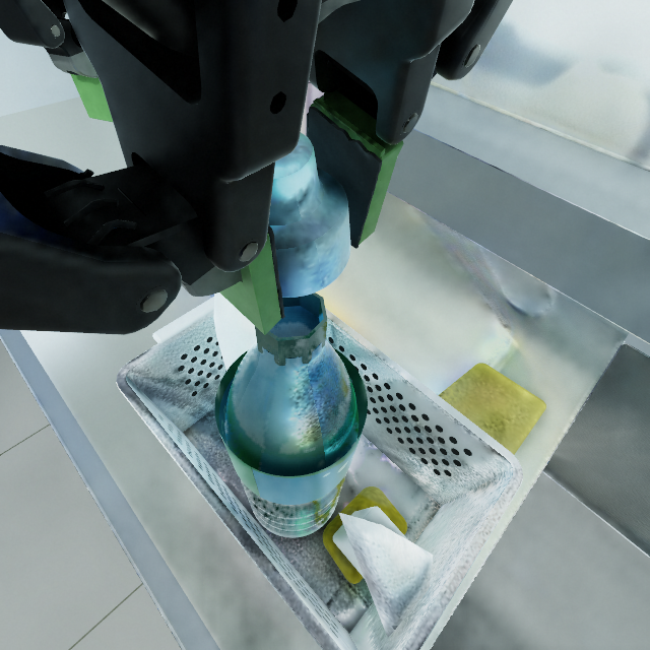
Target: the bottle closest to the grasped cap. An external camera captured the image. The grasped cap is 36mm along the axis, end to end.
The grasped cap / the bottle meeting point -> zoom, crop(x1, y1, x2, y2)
crop(110, 60, 490, 440)
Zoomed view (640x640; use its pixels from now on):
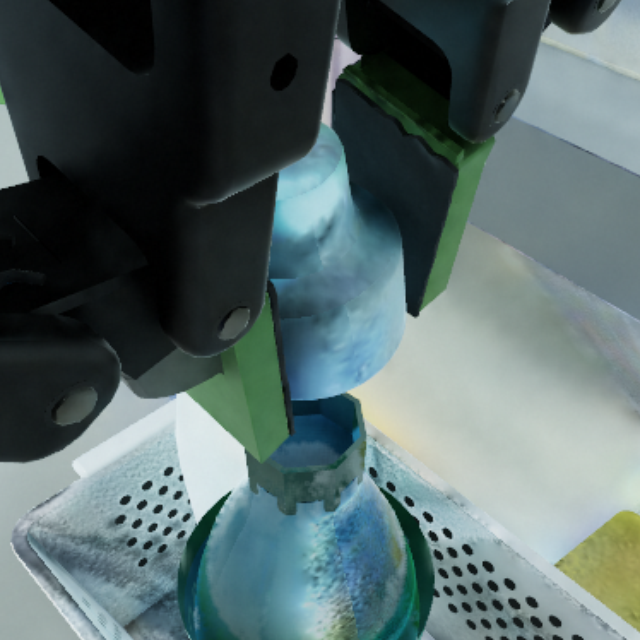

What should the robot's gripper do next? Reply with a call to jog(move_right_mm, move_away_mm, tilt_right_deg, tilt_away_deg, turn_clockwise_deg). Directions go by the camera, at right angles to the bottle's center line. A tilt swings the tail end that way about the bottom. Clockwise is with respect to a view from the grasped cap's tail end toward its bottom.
jog(-1.8, 3.9, 8, 8, 0)
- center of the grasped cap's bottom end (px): (311, 325)
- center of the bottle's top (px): (304, 422)
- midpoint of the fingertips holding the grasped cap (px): (307, 328)
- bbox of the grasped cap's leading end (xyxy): [218, 257, 405, 404]
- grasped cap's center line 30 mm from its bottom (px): (280, 186)
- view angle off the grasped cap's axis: 42°
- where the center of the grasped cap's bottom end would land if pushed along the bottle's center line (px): (312, 435)
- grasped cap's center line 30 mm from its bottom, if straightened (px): (310, 169)
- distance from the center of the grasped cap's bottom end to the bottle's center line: 4.2 mm
